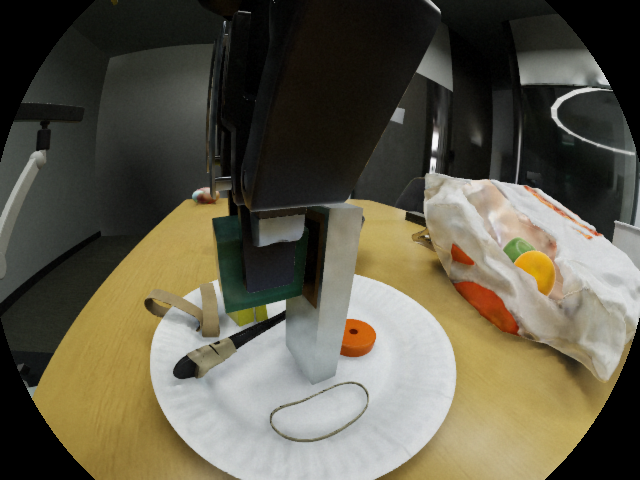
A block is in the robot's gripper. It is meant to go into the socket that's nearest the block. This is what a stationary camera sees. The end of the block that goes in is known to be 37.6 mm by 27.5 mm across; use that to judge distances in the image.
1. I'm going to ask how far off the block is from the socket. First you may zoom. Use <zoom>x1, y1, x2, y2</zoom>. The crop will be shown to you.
<zoom>200, 180, 350, 330</zoom>
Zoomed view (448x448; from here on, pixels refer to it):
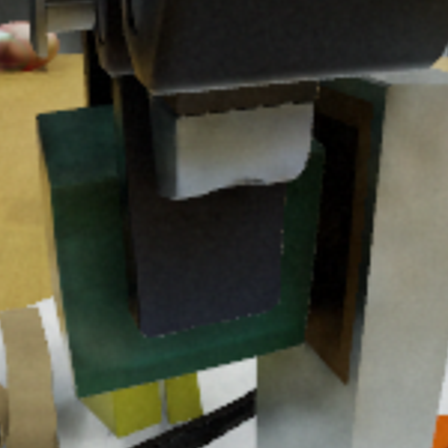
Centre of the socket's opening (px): (309, 218)
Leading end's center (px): (284, 213)
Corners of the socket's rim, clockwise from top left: (281, 92), (359, 130), (340, 355), (272, 283)
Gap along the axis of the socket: 3 mm
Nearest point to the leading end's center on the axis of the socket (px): (292, 220)
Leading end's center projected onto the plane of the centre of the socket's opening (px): (300, 211)
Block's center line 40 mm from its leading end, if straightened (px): (48, 239)

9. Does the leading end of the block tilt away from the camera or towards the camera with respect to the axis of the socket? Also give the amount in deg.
0°

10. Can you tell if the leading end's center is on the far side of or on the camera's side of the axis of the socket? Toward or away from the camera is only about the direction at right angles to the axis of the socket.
Far side

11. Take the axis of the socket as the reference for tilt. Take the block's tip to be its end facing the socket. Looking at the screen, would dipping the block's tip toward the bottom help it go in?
Yes

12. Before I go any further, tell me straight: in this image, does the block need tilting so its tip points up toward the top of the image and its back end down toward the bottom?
No

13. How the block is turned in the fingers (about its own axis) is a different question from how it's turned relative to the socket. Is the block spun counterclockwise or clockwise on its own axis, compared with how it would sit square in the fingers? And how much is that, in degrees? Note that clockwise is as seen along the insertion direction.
Clockwise, 2°

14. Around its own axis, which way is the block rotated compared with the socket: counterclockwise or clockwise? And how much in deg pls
Clockwise, 10°

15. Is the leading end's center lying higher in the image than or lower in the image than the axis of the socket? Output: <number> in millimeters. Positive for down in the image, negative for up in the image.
-1

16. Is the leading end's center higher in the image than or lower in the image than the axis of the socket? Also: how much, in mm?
Higher, 1 mm

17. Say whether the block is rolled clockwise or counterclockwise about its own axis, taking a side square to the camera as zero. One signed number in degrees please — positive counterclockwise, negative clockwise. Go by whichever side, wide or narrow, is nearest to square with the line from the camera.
-34
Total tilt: 3°
